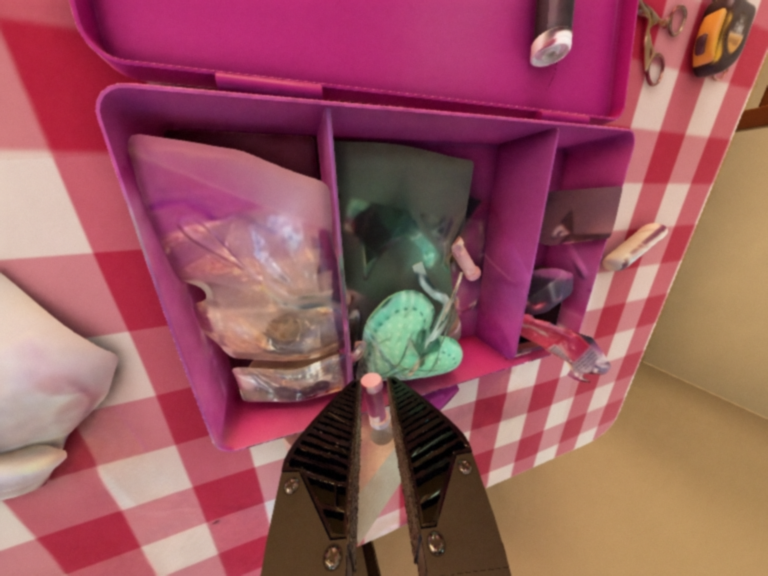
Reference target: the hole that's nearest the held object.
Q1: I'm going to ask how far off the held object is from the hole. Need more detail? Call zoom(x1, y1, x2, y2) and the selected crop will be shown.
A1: zoom(330, 350, 450, 470)
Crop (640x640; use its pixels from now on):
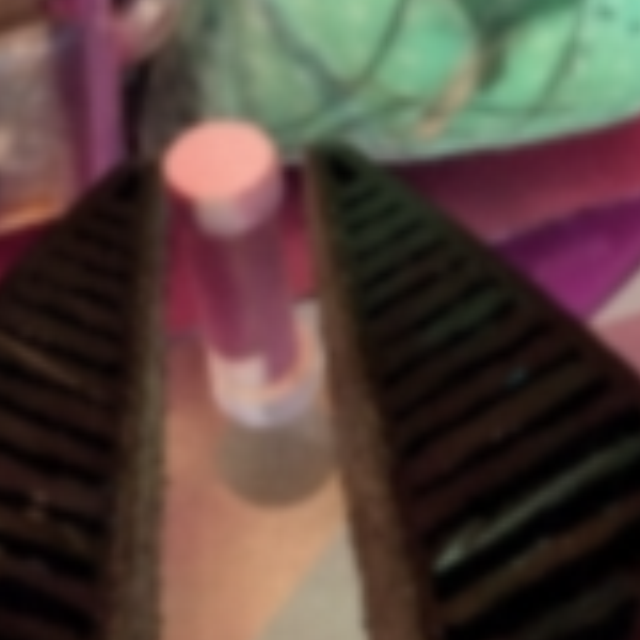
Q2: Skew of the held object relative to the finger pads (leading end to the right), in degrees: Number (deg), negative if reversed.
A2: +4
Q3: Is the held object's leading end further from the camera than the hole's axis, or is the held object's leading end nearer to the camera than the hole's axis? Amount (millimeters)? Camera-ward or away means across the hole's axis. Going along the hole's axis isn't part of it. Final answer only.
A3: nearer, 4 mm
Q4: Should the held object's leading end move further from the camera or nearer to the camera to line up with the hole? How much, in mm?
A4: further, 4 mm
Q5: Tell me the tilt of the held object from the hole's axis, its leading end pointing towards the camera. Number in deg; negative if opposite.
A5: +1
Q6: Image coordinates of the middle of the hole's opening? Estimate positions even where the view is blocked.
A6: (278, 449)
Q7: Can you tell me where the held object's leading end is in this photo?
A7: (267, 383)
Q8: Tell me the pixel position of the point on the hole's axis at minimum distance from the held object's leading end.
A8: (262, 352)
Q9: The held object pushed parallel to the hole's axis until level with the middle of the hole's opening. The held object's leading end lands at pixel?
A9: (282, 481)
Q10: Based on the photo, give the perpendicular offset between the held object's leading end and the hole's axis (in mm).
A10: 4 mm
